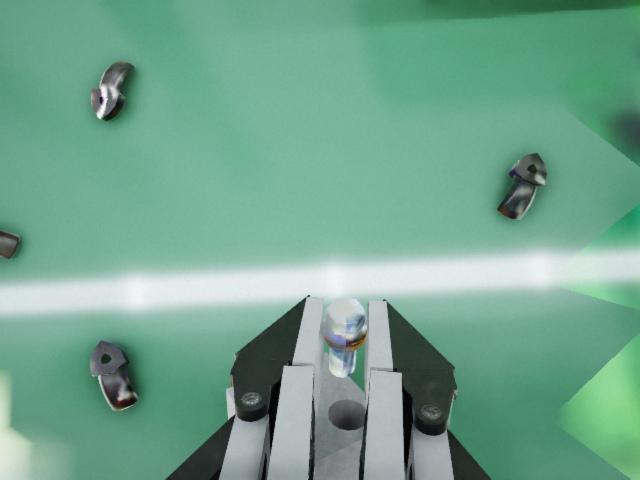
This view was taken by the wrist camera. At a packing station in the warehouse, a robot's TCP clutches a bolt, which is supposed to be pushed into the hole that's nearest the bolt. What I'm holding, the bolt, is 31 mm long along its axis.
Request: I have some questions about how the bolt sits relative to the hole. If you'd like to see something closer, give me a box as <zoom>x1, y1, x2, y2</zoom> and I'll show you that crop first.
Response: <zoom>240, 230, 440, 430</zoom>
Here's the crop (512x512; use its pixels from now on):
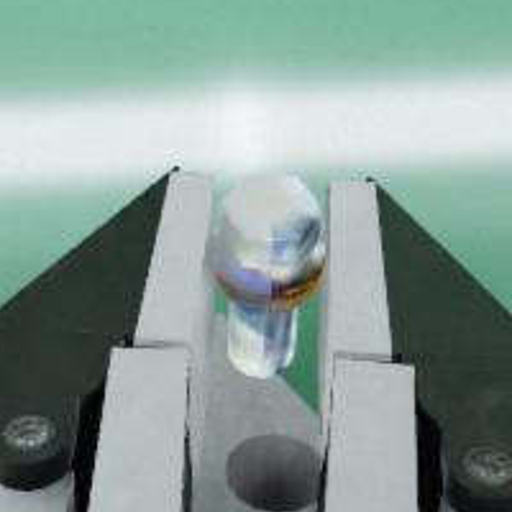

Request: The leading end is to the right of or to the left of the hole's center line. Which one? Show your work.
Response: Leading end at (261, 353), hole at (276, 471)
Gap along the axis ≈ 20.8 mm
Pushed straight in, it lands at (253, 460)
Its miss has a component of 23.5 px to the left
Scale that way ≈ 6.64 px/mm
Offset = 23.5 / 6.64 = 3.5 mm
=> left

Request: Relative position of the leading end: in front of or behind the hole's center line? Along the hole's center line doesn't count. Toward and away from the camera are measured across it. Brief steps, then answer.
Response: Leading end at (261, 353), hole at (276, 471)
Gap along the axis ≈ 20.8 mm
Pushed straight in, it lands at (253, 460)
Its miss has a component of 8.8 px away from the viewer
Scale that way ≈ 5.03 px/mm
Offset = 8.8 / 5.03 = 1.7 mm
=> behind

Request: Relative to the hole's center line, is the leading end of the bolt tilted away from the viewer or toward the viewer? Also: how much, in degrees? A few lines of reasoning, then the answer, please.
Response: Leading end at (261, 353)
30 mm back along its center line: (271, 209)
If it were straight, that would be at (273, 176)
The difference has a component of 28.2 px toward the viewer
At about 4.22 px/mm, that's 28.2 / 4.22 = 6.7 mm
Its rear end leans asin(6.7 / 30) = 13° that way, so its leading end points away from the viewer
=> away, 13 degrees

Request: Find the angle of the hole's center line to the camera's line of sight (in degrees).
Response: 44 degrees

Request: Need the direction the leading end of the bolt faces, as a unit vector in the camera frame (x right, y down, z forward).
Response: [-0.01, 0.78, 0.62]

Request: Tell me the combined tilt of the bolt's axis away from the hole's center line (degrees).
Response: 13 degrees
